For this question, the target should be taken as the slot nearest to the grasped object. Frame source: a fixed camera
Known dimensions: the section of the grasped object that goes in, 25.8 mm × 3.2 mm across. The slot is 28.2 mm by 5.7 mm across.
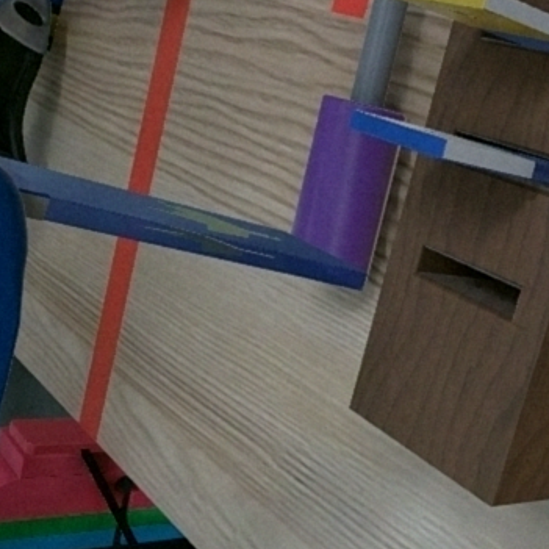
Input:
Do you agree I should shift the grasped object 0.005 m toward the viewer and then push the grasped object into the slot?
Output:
Not yet. Tilt the grasped object's tail end 6 deg toward the bottom of the picture, pivoting on its leading end. Then make that move, and guide it straight in.
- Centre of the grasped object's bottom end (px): (322, 259)
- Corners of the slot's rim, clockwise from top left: (421, 242), (520, 287), (510, 320), (412, 272)
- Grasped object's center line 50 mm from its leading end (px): (39, 190)
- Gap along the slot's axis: 0.030 m
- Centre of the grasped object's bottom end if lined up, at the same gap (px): (338, 265)
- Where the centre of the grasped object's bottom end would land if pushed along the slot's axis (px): (446, 274)
